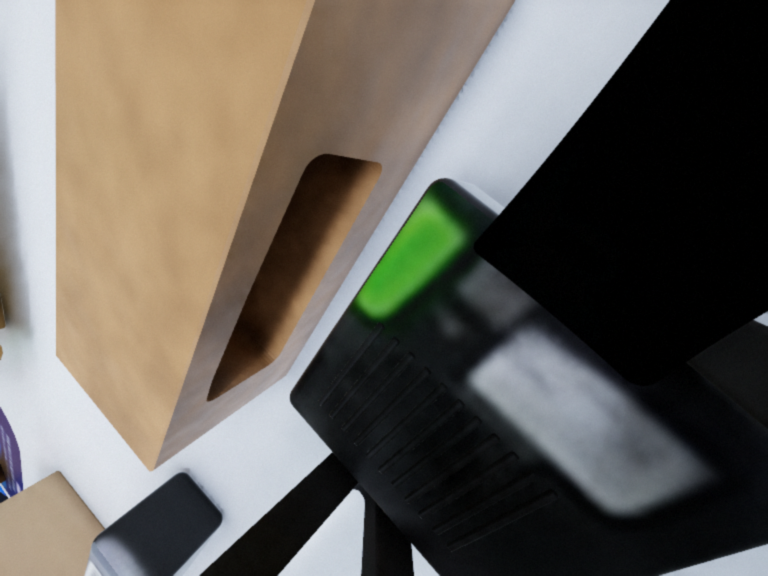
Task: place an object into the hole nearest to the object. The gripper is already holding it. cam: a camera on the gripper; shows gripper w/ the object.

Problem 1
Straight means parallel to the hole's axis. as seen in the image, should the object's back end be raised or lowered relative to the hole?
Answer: it should be raised.
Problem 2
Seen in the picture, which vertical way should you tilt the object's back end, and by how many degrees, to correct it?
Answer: Up, 2°
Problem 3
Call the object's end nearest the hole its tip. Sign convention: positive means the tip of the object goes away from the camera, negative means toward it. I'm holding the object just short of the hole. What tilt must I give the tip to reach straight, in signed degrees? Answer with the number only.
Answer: -2
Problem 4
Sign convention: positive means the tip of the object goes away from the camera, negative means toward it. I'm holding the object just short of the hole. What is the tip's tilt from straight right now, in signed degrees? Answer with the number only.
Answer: 2
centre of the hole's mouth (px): (286, 295)
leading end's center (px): (364, 299)
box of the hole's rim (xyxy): [200, 150, 386, 408]
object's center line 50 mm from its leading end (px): (529, 457)
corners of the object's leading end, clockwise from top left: (433, 171), (464, 180), (330, 364), (283, 397)
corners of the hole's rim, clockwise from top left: (308, 150), (386, 164), (276, 360), (200, 408)
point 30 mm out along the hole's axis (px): (372, 377)
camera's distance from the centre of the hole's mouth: 8.3 cm
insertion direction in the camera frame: [-0.74, -0.65, 0.18]
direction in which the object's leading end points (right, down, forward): [-0.71, -0.66, 0.22]
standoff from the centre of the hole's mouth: 15.9 mm
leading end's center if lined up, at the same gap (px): (330, 337)
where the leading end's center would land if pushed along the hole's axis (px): (319, 259)
